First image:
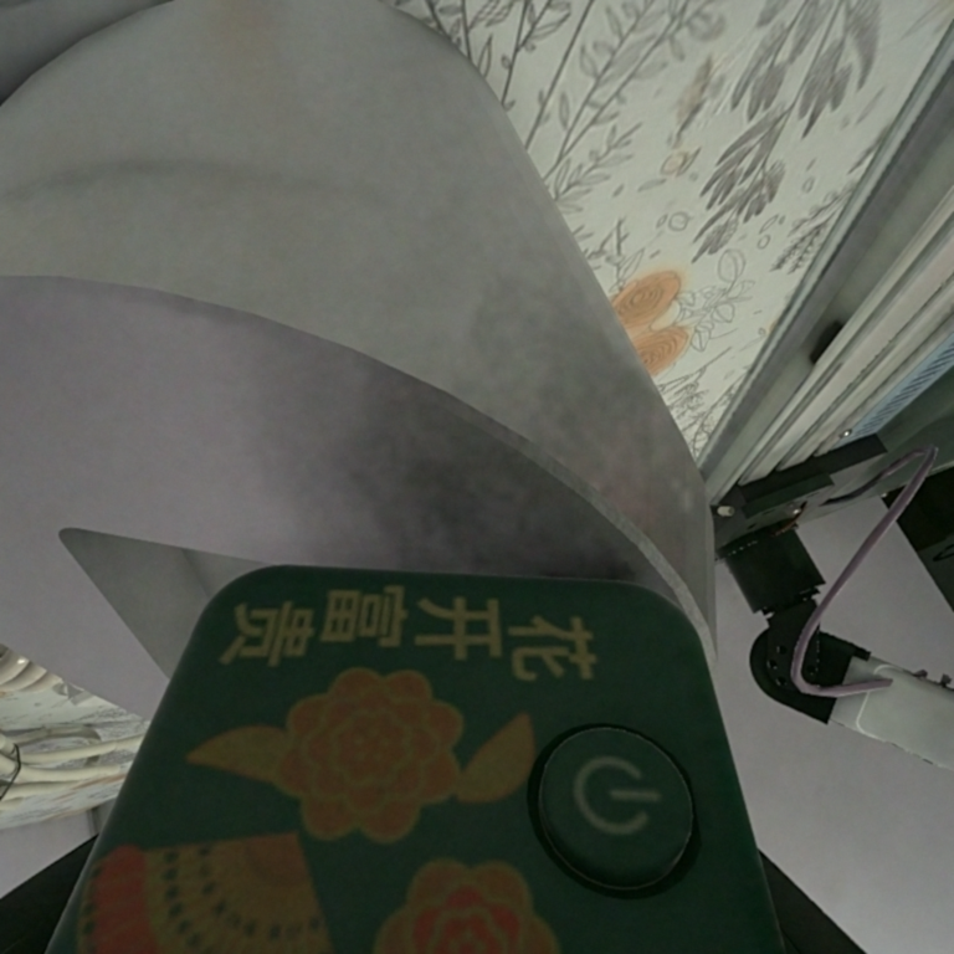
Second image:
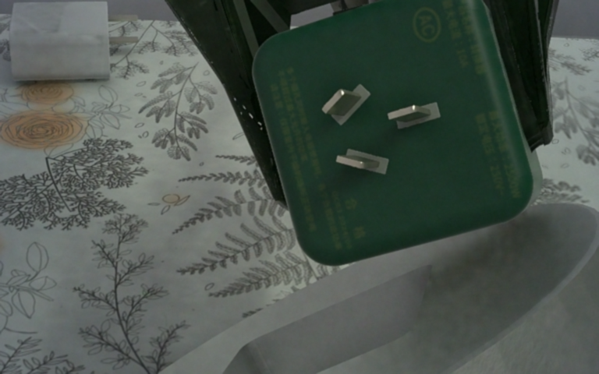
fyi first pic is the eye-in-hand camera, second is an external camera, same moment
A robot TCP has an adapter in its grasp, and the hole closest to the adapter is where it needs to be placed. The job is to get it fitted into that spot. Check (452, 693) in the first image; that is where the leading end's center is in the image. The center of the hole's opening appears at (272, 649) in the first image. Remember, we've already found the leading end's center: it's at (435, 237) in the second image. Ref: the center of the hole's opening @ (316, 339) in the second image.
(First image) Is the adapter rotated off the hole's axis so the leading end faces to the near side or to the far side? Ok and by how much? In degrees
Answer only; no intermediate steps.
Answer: 12° to the far side
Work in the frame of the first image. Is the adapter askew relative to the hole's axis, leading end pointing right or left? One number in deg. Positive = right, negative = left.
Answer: -6
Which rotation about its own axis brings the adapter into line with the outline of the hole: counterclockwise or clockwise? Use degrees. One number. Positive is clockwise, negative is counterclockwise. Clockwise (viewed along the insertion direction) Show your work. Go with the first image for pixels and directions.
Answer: Across its leading end, its midline runs from (285, 684) to (620, 701)
Matched to the hole, that would run from (285, 684) to (620, 702)
So it's rolled about 0°
Answer: 0
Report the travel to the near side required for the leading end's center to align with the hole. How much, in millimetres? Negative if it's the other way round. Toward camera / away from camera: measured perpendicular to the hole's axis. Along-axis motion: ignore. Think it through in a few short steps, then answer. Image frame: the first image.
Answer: The first image: leading end at (452, 693), hole at (272, 649)
The second image: leading end at (435, 237), hole at (316, 339)
Let g be the gap along the axis, d the offset away from the first image's camera, and s the offset to the right in the first image
s ≈ 29.6 mm
In the first image it looks -2.9 mm out along the axis: 0.93 g + 0.36 d - 0.04 s = -2.9
In the second image it looks 9.1 mm out along the axis: 0.98 g - 0.18 d - 0.12 s = 9.1
Solving: g = 8.2 mm, d = -25.9 mm
Answer: -25.9
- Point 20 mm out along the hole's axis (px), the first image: (223, 762)
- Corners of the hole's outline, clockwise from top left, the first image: (45, 522), (425, 592), (438, 742), (174, 686)
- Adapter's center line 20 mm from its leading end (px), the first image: (441, 835)
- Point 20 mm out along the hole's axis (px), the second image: (280, 268)
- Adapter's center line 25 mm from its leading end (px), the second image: (409, 142)
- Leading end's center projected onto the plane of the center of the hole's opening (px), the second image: (449, 265)
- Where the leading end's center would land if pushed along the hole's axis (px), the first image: (464, 642)
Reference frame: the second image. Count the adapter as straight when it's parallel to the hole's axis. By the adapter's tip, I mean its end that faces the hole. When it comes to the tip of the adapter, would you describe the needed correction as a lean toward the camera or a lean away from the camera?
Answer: Away
